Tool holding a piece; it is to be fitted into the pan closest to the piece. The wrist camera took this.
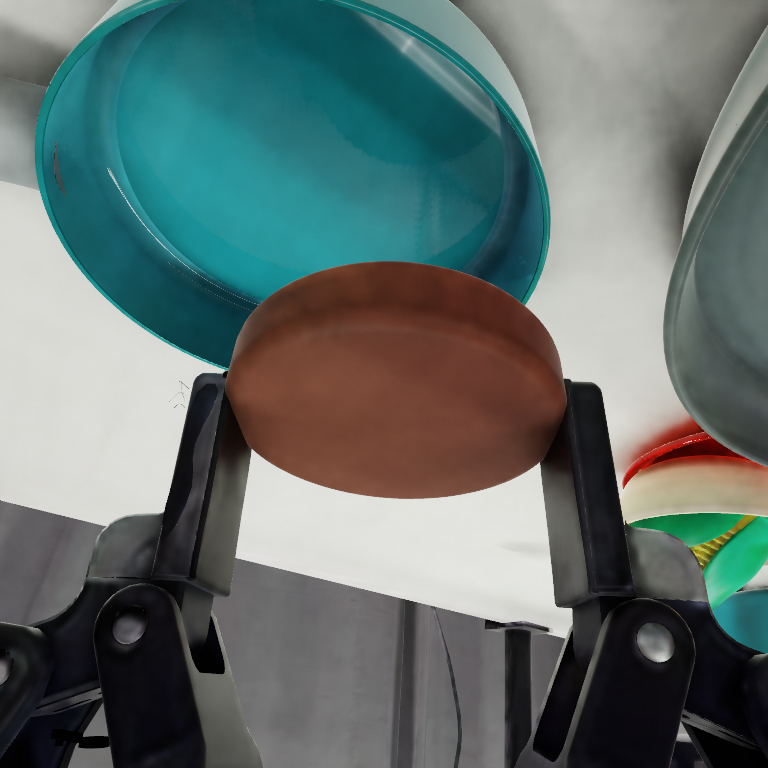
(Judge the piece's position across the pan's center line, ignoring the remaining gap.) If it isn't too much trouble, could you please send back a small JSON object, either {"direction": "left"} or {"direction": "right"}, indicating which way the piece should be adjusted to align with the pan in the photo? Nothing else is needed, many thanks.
{"direction": "left"}
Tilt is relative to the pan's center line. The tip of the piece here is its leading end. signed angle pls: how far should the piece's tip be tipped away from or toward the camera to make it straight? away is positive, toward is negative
-2.0°
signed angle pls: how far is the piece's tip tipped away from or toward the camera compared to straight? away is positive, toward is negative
+2.0°
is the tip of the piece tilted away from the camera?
yes
